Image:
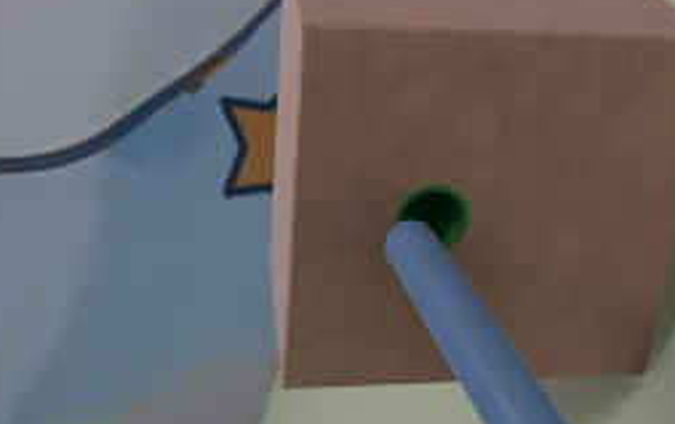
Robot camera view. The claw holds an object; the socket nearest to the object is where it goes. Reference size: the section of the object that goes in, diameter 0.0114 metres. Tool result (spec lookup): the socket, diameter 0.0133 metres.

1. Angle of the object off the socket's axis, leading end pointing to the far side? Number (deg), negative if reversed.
-17.9
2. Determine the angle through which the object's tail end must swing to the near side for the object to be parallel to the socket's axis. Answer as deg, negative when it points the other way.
17.9
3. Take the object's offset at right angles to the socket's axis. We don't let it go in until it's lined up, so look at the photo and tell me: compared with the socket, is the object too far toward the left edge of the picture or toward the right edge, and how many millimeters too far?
Toward the left edge, 7 mm
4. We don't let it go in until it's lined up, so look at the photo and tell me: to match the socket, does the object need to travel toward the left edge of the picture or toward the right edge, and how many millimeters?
Toward the right edge, 7 mm
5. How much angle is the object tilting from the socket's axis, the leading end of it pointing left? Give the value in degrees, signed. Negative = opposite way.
10.6
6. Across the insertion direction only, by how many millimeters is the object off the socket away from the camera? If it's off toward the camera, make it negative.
-5 mm
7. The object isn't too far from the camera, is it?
No, it isn't.
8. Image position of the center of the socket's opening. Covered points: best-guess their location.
(432, 219)
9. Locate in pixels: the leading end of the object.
(403, 234)
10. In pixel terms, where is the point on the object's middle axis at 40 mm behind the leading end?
(499, 383)
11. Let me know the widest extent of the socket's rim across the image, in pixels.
65 px
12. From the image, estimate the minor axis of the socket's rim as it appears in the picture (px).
56 px
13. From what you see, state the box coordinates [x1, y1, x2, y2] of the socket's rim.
[400, 190, 464, 247]
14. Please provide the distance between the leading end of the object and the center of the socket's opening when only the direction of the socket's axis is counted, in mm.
10 mm
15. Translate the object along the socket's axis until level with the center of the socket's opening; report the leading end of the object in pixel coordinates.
(395, 210)
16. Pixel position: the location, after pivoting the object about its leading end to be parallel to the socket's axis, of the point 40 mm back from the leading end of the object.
(442, 353)
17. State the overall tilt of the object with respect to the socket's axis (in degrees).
20.7°
